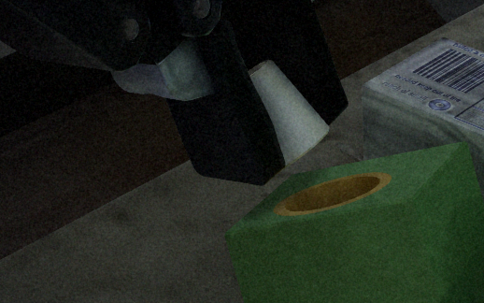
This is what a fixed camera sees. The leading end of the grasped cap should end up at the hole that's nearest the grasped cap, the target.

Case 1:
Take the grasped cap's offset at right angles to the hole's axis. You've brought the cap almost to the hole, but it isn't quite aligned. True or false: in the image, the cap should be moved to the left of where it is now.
False
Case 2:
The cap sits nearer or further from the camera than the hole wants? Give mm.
Further, 3.6 mm.
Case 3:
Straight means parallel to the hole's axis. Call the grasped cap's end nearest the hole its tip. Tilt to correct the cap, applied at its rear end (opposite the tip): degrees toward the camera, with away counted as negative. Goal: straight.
3°
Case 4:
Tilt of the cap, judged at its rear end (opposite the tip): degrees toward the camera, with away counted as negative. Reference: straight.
-3°
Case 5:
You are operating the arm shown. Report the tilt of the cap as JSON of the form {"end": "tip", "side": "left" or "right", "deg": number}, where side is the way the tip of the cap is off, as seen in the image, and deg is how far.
{"end": "tip", "side": "right", "deg": 20}
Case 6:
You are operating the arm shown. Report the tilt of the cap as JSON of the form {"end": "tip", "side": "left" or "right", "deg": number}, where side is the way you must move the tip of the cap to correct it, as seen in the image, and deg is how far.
{"end": "tip", "side": "left", "deg": 20}
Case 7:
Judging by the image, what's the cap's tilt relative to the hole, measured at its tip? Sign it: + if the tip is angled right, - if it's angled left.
20°
